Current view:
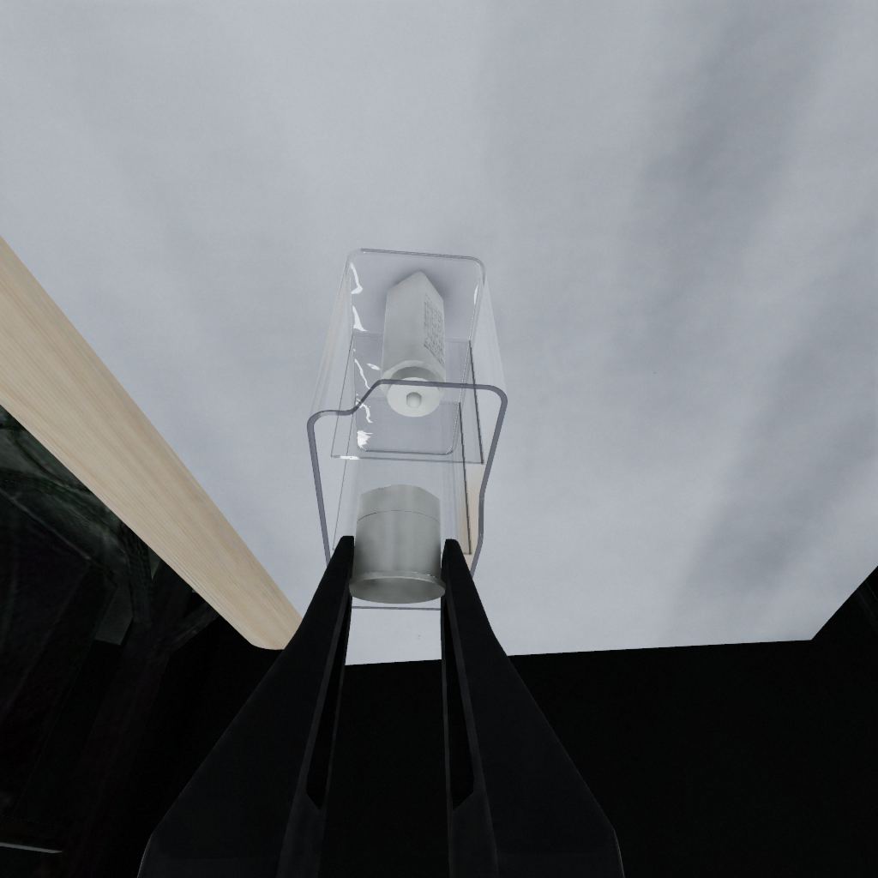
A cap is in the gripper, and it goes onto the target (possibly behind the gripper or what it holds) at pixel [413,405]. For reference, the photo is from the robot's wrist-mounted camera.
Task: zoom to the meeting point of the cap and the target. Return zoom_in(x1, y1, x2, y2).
zoom_in(250, 310, 550, 610)
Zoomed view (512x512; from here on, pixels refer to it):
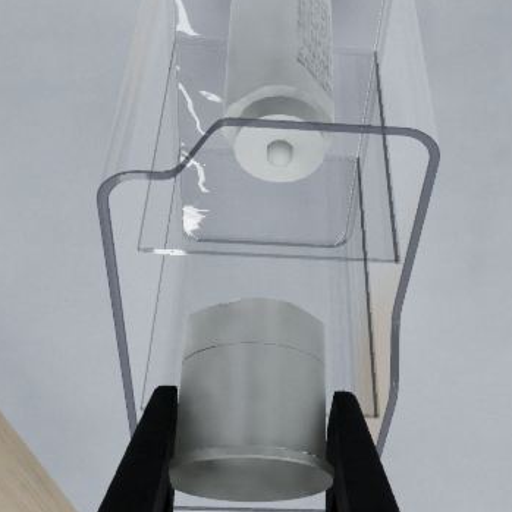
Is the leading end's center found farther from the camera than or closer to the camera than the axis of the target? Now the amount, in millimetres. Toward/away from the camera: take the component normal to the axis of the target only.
0.1 mm closer
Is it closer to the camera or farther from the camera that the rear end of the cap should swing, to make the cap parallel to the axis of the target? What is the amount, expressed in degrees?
12° closer
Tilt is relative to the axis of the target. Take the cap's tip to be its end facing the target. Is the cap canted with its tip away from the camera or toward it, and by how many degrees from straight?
Tip toward the camera, 12°
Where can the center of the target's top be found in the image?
(279, 162)
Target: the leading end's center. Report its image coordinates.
(255, 328)
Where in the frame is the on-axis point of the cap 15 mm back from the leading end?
(252, 412)
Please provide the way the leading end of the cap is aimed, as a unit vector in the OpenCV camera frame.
[0.00, -0.85, 0.52]
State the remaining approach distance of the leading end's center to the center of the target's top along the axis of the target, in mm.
42.3 mm
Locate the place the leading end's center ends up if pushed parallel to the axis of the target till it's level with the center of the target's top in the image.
(263, 161)
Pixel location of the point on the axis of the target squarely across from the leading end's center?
(274, 329)
